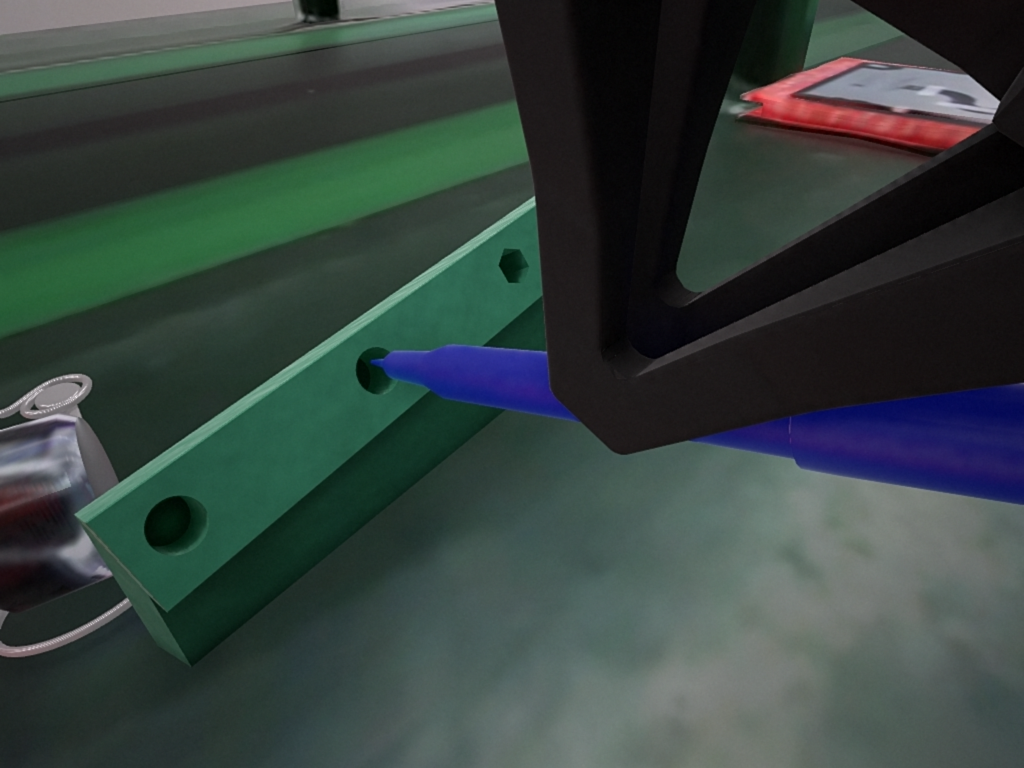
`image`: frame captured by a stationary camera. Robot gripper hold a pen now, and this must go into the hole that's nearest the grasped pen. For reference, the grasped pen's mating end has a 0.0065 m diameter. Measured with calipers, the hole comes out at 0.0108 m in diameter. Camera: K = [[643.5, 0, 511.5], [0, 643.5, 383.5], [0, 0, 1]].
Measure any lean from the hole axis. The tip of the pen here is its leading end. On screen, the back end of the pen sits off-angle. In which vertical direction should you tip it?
Up
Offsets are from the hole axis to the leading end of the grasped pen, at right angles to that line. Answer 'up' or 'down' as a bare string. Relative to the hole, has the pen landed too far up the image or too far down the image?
up
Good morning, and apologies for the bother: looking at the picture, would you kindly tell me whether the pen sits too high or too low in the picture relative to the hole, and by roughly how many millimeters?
Too high, by 2.2 mm
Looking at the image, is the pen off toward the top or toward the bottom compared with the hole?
It's off toward the top of the image.
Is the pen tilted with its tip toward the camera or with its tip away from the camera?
It's tilted 4.1° with its tip toward the camera.
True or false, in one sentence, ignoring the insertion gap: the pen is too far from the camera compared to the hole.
False, it is not too far from the camera.
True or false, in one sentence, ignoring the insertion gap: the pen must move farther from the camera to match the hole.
True, it must move farther from the camera.
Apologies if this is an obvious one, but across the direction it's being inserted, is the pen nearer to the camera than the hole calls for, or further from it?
nearer
